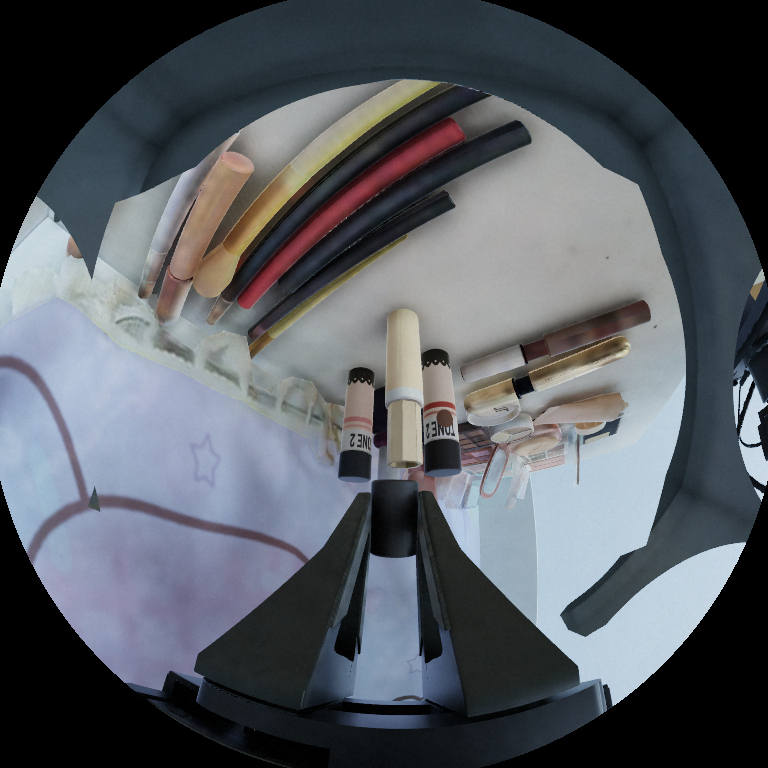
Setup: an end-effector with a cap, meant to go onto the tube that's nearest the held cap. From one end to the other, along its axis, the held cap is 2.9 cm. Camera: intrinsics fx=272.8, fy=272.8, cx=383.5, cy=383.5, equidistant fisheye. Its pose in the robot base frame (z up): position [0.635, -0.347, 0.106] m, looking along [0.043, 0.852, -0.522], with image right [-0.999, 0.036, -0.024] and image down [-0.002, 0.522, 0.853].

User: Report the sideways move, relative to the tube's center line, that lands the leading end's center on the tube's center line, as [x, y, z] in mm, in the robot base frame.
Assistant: [-3.7, -0.4, 0.0]
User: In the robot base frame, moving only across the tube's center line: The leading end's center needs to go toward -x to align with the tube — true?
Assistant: Yes
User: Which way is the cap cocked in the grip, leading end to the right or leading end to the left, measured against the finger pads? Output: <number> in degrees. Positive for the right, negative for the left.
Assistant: 0
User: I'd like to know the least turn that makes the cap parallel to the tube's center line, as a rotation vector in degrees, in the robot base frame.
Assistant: [8, 0, 0]
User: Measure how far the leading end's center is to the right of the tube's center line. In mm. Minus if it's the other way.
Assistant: -4
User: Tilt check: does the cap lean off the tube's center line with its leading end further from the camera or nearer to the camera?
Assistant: Nearer
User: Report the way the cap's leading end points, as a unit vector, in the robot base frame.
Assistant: [0.00, -0.13, -0.99]
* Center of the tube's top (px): (404, 464)
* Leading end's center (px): (395, 480)
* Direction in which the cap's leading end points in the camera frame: [0.02, -0.91, 0.40]
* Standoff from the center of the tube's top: 6 mm
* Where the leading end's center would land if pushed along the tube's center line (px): (395, 465)
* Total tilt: 8°
